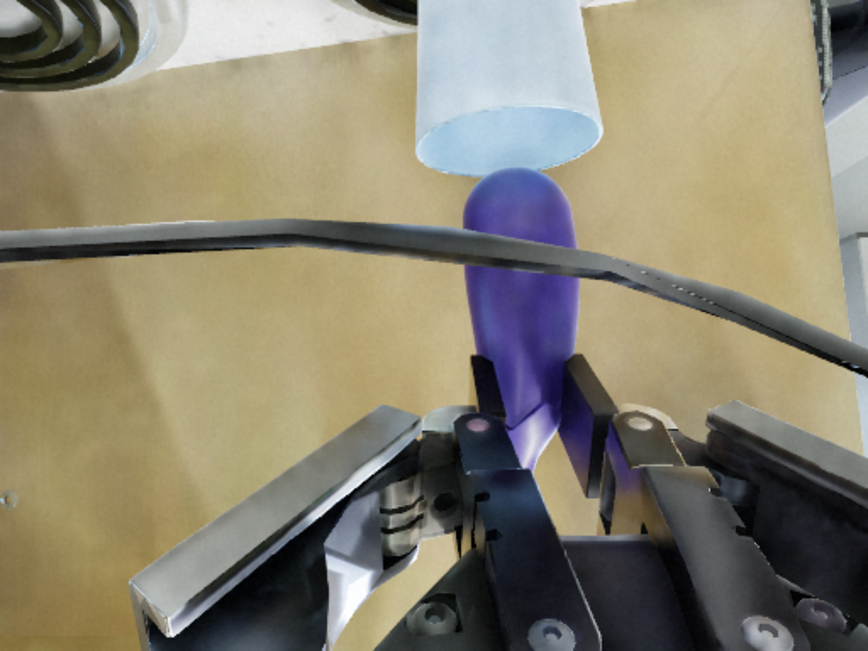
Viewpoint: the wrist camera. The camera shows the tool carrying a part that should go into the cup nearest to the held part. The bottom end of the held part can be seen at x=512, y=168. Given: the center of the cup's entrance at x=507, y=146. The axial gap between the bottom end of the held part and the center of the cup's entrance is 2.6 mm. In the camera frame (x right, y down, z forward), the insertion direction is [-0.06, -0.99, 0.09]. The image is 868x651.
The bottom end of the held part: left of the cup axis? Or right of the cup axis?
right
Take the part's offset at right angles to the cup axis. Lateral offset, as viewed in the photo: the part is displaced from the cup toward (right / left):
Right
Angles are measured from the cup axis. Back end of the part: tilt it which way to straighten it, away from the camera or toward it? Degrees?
Toward the camera, 3.4°
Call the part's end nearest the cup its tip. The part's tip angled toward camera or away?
toward
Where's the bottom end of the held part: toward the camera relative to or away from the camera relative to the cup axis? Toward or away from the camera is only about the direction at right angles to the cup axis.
away
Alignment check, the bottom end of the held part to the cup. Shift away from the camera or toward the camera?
toward
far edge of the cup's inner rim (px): x=510, y=174
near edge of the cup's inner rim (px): x=504, y=108
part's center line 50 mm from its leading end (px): x=524, y=347
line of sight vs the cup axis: 69.4 degrees
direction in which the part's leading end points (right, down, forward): [-0.07, -1.00, 0.03]
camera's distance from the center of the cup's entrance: 17.1 cm
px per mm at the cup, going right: 3.9
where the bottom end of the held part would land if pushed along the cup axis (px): x=511, y=159
